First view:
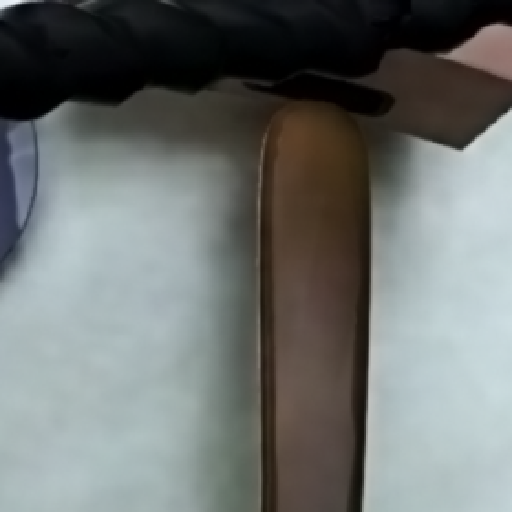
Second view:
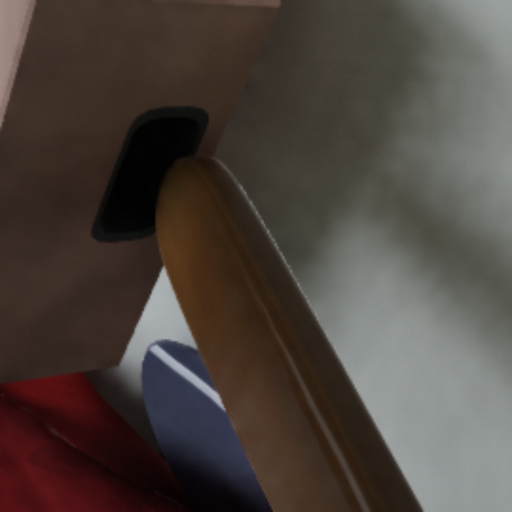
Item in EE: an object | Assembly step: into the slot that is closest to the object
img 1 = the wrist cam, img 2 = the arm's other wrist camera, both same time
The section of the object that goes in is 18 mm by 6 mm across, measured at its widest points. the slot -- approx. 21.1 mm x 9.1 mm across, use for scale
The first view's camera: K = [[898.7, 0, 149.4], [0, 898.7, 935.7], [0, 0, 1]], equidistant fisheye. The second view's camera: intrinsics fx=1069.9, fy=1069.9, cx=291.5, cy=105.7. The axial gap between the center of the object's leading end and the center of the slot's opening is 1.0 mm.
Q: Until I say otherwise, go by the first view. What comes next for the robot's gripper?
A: Swing the object's rear end 4 deg to the left, pivoting on its leading end. Move the object 4 mm toward the viewer. Then push it straight in.
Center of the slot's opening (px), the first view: [318, 90]
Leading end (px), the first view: [317, 104]
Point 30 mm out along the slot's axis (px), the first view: [300, 238]
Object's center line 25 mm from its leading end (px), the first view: [314, 225]
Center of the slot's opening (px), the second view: [148, 177]
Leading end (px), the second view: [177, 177]
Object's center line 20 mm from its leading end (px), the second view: [233, 294]
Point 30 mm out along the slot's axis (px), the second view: [234, 374]
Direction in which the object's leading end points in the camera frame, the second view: [-0.40, -0.63, 0.67]
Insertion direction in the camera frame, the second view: [-0.40, -0.68, 0.61]
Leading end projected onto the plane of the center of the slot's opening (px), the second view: [174, 172]
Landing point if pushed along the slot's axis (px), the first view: [318, 99]
